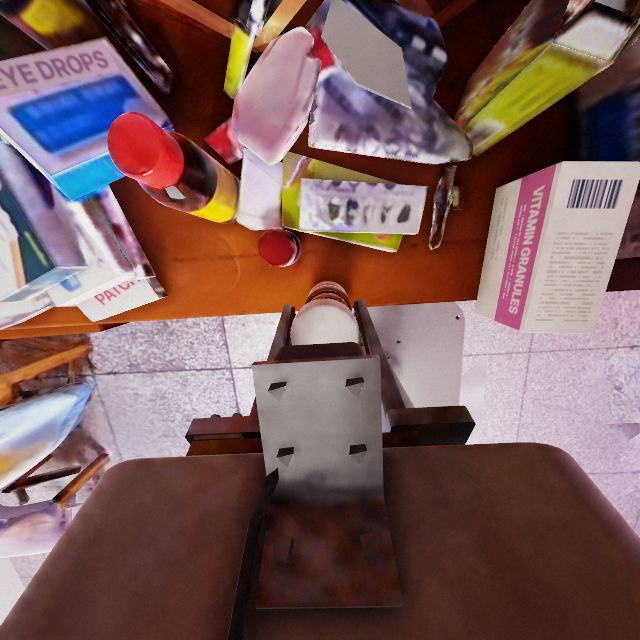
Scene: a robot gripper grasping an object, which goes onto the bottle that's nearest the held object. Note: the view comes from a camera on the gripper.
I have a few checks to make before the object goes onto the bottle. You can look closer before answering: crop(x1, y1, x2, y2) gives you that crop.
crop(270, 280, 370, 380)
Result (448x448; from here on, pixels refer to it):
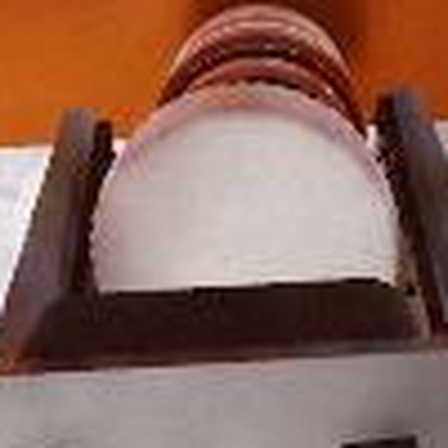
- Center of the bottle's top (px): (258, 167)
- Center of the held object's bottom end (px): (245, 223)
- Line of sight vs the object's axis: 21°
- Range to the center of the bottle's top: 16.9 cm
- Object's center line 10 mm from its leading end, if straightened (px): (244, 248)
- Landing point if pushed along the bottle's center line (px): (247, 168)
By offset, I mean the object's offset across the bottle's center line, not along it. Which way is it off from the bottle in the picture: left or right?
Left
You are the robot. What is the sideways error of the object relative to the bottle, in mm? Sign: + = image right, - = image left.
-1.6 mm
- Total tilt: 5°
